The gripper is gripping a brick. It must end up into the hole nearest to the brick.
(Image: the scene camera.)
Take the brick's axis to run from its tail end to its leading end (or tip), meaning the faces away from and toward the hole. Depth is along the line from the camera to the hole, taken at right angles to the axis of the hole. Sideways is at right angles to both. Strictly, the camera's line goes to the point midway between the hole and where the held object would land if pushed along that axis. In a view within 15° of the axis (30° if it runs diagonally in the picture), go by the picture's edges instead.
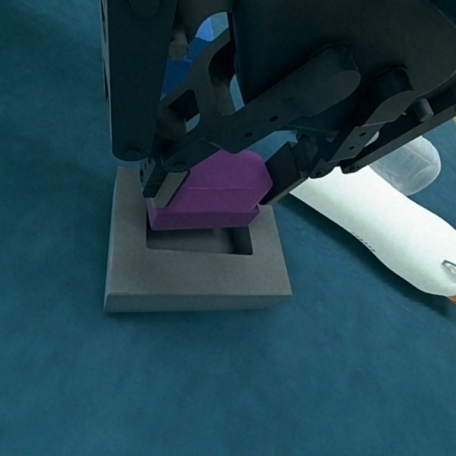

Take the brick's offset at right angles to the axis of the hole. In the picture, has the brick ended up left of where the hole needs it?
Yes
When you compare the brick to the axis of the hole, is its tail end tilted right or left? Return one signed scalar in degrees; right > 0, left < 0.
0
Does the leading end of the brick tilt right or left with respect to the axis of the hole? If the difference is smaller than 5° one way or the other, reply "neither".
neither
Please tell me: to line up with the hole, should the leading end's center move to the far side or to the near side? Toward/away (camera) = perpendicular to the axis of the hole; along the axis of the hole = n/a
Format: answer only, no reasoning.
Near side
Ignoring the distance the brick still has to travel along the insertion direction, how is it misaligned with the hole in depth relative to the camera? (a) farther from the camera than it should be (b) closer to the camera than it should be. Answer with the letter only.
a
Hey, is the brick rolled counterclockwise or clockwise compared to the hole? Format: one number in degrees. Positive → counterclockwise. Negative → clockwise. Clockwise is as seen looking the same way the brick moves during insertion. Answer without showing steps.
9
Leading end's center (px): (198, 206)
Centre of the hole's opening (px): (201, 226)
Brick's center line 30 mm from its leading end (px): (216, 176)
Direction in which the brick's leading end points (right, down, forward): [-0.41, 0.49, 0.77]
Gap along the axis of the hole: 3.4 mm
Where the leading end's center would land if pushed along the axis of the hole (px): (196, 209)
